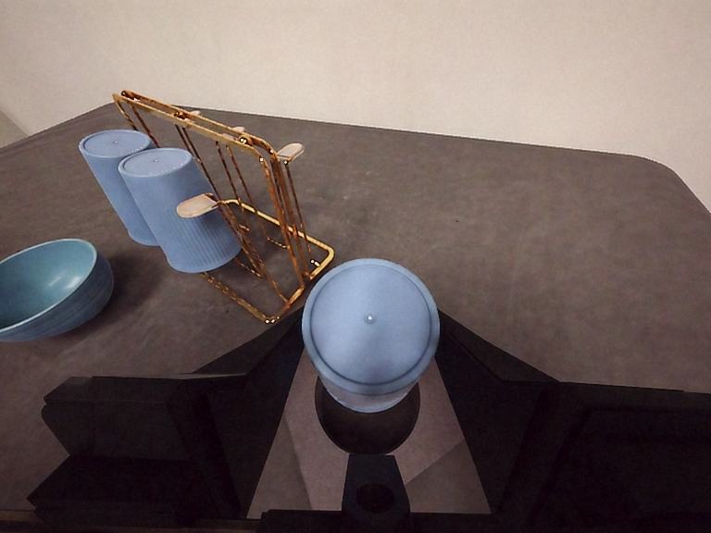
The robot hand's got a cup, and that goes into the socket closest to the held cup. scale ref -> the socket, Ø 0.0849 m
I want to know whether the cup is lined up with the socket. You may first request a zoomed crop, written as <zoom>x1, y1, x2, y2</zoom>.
<zoom>150, 140, 530, 520</zoom>
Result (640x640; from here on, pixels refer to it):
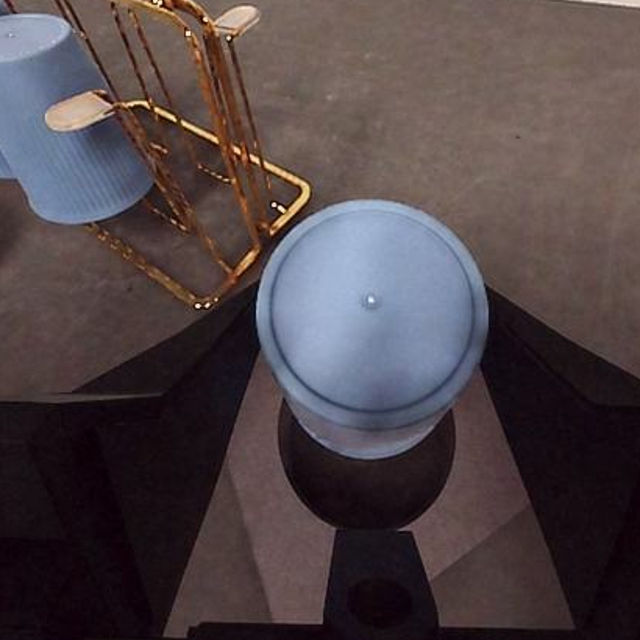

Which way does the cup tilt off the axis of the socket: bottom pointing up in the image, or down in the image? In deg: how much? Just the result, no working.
10.3 degrees up

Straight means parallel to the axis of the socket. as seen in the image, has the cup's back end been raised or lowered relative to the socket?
it's been lowered.

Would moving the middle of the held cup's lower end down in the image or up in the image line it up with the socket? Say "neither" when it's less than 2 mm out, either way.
Down

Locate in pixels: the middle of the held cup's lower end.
x=366, y=357

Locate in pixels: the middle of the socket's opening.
x=365, y=421

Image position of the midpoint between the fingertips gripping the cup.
x=369, y=296

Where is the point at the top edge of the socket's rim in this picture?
x=363, y=335

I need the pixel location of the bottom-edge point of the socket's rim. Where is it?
x=368, y=534

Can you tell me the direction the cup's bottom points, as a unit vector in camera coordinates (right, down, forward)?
[0.04, 0.45, 0.89]

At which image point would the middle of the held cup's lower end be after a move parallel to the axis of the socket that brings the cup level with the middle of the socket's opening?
x=366, y=367

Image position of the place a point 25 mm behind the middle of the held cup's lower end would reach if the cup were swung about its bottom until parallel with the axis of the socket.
x=367, y=339
